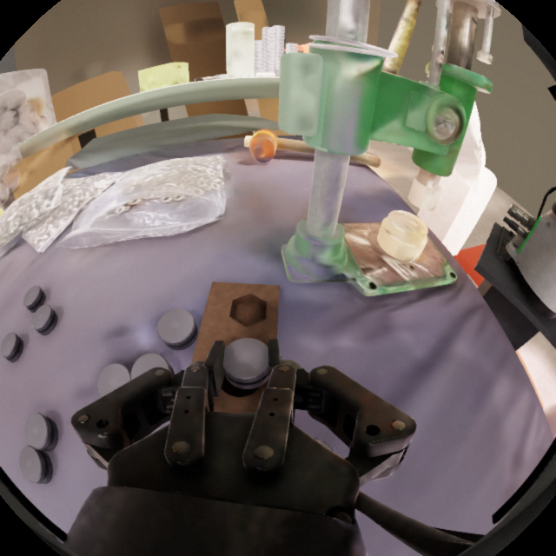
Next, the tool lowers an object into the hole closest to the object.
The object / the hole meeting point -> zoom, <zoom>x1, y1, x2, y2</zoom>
<zoom>190, 340, 320, 470</zoom>
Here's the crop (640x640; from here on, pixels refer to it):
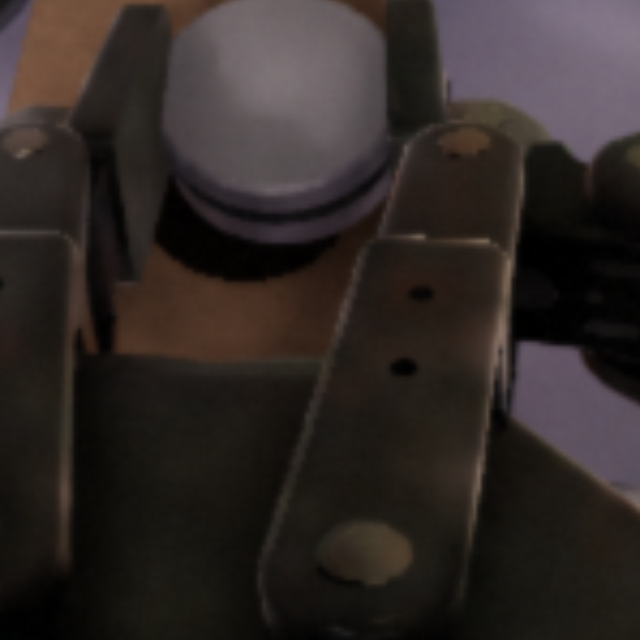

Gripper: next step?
Tilt the object's rear end 11° towards the camera, pivoting on its lower end. Shift the object 6.6 mm left and 0.5 mm towards the camera. Then guide it straight in.

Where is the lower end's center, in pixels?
[286, 146]

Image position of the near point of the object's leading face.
[315, 243]

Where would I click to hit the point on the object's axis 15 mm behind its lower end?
[276, 87]

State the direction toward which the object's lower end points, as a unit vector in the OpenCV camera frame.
[0.00, 0.81, 0.59]

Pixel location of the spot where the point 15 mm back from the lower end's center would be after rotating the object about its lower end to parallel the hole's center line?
[277, 106]

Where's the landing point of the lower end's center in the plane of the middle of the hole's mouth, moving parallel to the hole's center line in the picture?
[288, 155]
